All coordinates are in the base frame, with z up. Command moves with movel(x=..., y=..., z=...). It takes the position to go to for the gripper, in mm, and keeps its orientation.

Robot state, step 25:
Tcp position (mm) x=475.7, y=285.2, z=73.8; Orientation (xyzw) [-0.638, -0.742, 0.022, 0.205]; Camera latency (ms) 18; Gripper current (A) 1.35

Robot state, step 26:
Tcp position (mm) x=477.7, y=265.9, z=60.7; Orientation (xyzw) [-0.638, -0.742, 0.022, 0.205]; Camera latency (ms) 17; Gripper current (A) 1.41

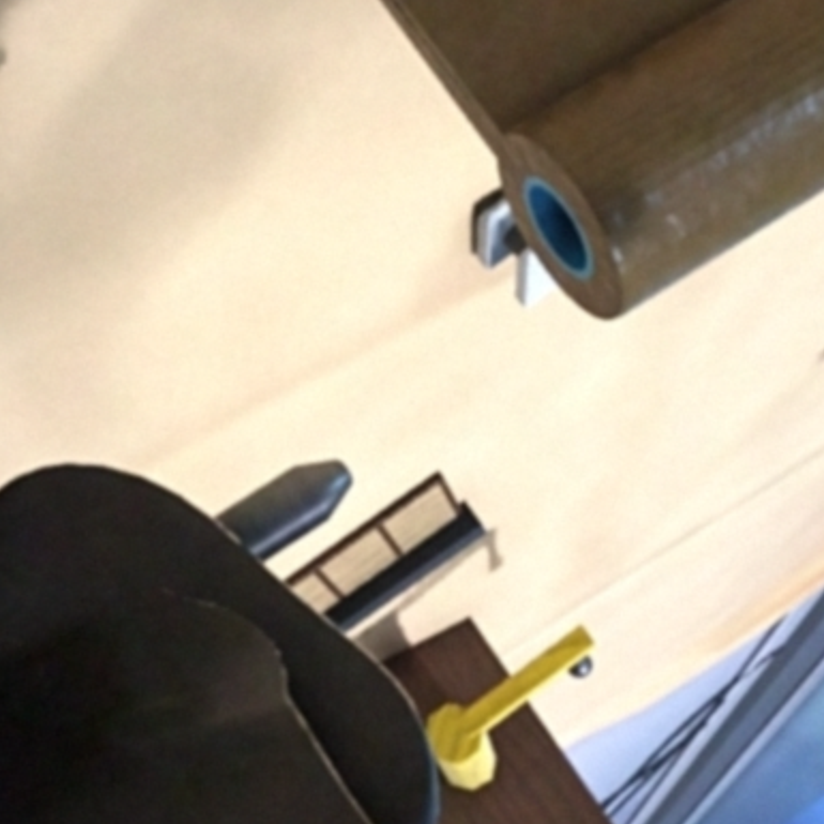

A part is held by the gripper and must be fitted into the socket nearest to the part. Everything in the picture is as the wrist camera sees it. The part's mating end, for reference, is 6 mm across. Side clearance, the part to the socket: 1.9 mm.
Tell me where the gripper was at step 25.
x=475.7, y=285.2, z=73.8
